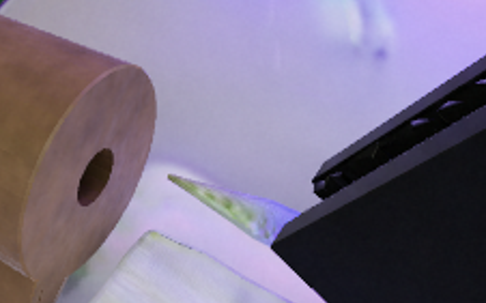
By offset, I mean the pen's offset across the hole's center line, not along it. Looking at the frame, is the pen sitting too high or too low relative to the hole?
Too high

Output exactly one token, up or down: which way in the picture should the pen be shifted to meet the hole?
down

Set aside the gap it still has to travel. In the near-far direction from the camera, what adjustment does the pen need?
Move it nearer the camera.

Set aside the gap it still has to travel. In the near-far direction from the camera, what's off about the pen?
It's too far from the camera.

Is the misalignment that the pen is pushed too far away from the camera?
Yes
